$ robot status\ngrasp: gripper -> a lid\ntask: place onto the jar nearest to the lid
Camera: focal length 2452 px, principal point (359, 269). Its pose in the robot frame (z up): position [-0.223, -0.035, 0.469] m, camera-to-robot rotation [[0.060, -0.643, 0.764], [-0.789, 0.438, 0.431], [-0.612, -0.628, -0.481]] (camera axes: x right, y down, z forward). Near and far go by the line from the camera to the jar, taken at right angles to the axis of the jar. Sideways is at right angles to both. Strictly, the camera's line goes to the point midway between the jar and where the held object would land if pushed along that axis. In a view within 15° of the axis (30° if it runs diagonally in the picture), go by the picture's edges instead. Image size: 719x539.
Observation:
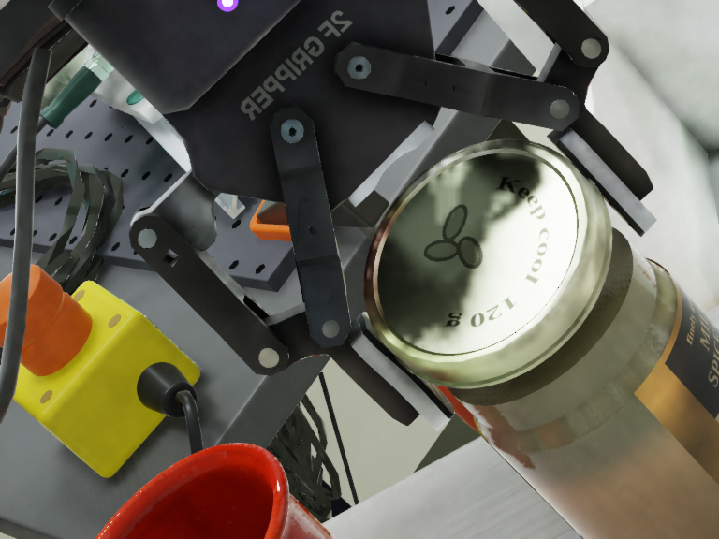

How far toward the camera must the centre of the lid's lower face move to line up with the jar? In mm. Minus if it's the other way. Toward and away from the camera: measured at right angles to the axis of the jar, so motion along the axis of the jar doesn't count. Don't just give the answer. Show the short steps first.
Lower end at (492, 268), jar at (535, 312)
Gap along the axis ≈ 20.8 mm
Pushed straight on, it lands at (535, 314)
Its miss has a component of 1.0 px toward the camera
Scale that way ≈ 1.86 px/mm
Offset = 1.0 / 1.86 = 0.5 mm
=> -0.5
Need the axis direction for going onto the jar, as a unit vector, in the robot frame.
[0.00, 0.00, -1.00]
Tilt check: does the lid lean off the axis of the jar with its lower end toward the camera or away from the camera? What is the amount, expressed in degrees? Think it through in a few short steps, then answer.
Lower end at (492, 268)
10 mm back along its center line: (476, 252)
If it were straight, that would be at (471, 246)
The difference has a component of 5.8 px toward the camera
At about 1.79 px/mm, that's 5.8 / 1.79 = 3.2 mm
Its tail end leans asin(3.2 / 10) = 19° that way, so its lower end points away from the camera
=> 19 degrees away
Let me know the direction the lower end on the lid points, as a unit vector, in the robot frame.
[0.30, 0.12, -0.95]
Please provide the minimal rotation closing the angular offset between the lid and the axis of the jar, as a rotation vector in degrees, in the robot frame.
[-7, 18, 0]
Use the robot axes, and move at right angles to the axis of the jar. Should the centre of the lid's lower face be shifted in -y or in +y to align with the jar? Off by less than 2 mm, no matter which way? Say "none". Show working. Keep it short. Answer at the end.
Move right ≈ 0.4 mm, along [0.45, -0.89, 0.00]
Move away from the camera ≈ 0.6 mm, along [0.89, 0.45, 0.00]
y: 0.4 × -0.89 + 0.6 × 0.45 = -0.1 mm
=> none
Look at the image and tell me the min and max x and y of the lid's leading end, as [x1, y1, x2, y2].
[378, 153, 612, 388]
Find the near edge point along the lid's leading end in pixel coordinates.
(565, 344)
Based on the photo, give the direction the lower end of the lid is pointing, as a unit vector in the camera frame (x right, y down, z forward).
[0.51, 0.45, 0.74]
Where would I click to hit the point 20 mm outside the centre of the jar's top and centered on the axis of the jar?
(494, 268)
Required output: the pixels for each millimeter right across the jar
3.5
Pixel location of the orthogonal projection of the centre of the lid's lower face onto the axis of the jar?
(493, 267)
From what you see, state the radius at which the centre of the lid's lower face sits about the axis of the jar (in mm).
0.7
